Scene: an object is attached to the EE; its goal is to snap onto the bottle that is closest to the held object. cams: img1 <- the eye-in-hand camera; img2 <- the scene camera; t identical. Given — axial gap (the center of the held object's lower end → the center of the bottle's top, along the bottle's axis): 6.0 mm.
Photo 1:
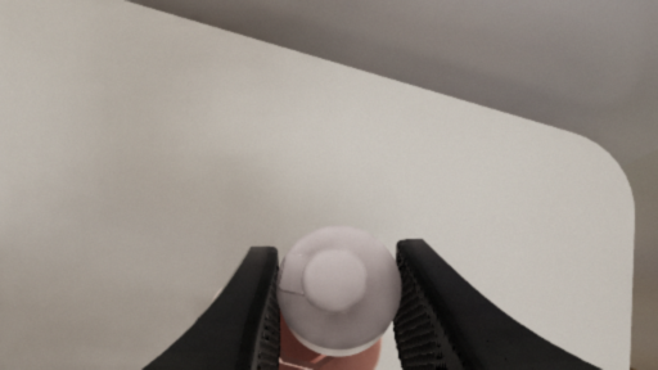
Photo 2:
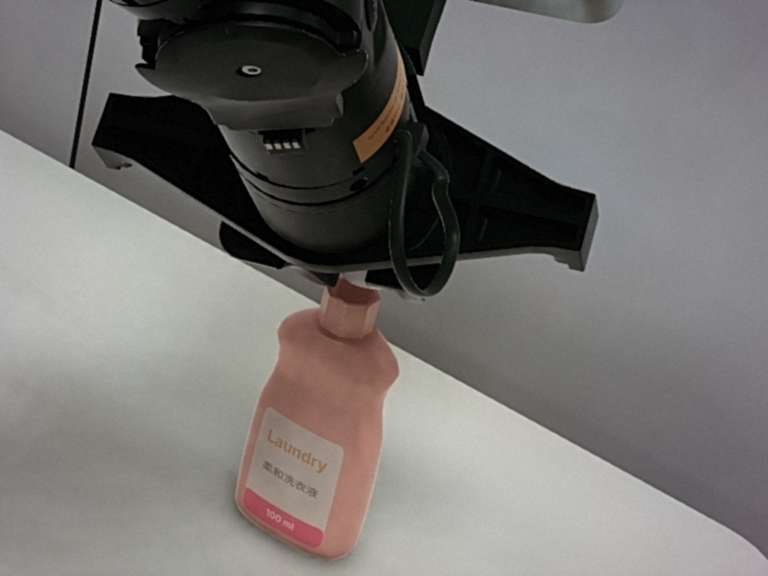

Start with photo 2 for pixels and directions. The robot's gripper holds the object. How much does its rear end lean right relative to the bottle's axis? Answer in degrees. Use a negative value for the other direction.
-8.4
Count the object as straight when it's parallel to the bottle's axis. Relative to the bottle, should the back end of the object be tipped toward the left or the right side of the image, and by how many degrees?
Toward the right side, 8.4 degrees
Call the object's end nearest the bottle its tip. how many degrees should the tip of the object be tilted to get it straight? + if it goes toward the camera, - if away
-7.1°
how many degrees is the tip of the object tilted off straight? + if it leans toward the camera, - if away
+7.1°
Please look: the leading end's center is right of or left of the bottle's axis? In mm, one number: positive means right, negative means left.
6.5
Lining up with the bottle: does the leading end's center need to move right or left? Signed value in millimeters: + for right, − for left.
-6.5
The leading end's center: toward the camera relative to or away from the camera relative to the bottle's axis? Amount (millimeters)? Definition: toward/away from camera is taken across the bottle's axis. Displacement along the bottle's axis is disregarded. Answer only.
3.8 mm away
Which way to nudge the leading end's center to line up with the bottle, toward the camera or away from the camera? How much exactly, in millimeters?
3.8 mm toward
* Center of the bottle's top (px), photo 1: (309, 323)
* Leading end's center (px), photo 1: (337, 298)
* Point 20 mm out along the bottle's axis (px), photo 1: (323, 316)
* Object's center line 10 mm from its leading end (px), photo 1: (338, 288)
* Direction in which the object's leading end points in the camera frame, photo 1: [0.00, 0.39, 0.92]
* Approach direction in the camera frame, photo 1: [-0.17, 0.31, 0.94]
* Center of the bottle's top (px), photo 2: (353, 291)
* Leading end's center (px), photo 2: (376, 276)
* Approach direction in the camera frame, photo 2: [-0.21, 0.83, 0.52]
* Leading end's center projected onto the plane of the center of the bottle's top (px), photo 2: (372, 290)
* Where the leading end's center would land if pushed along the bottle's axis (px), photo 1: (333, 301)
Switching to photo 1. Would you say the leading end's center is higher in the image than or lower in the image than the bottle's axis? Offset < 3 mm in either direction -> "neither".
Higher
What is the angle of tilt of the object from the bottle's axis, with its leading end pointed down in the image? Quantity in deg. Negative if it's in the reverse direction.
4.9
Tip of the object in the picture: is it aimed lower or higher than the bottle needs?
lower
